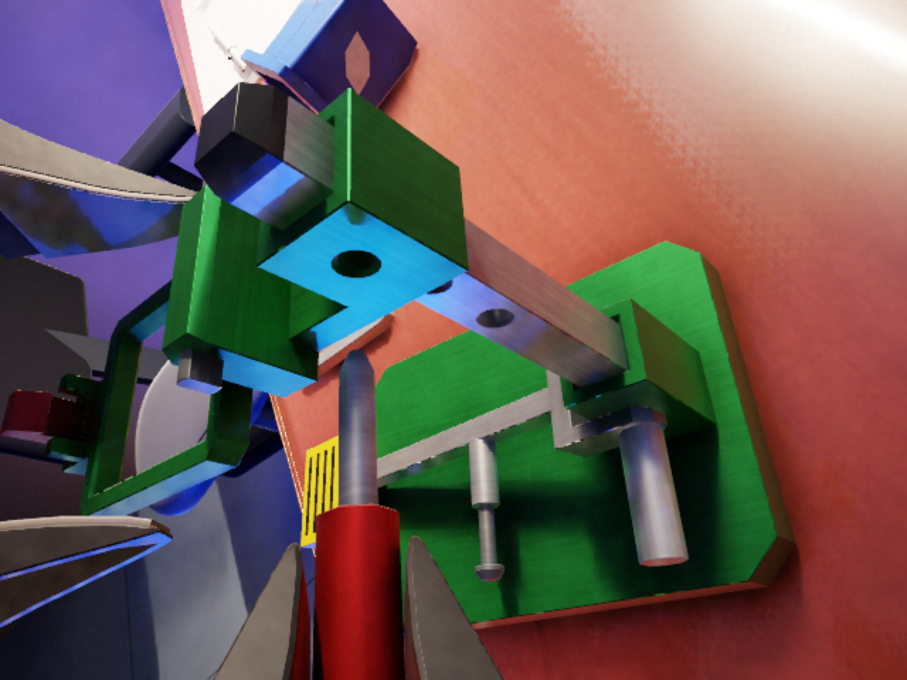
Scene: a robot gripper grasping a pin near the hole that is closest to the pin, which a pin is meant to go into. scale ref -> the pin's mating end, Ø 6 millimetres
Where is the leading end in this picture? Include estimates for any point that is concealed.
(356, 352)
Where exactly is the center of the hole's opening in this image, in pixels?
(356, 263)
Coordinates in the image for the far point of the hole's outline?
(356, 274)
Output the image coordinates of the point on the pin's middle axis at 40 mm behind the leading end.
(358, 593)
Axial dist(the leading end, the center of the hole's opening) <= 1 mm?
no
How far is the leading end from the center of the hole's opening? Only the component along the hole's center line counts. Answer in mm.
13.3 mm
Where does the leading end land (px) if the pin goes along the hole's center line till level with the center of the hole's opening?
(356, 286)
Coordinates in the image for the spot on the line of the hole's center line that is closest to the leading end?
(356, 331)
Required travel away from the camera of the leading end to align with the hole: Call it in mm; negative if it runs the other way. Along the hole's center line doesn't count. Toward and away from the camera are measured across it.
-7.5
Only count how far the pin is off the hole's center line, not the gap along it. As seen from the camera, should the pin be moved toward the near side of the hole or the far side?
near
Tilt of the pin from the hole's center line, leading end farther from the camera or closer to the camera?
farther
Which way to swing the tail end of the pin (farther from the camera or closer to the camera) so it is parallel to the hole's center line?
farther
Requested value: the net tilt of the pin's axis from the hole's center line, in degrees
5°
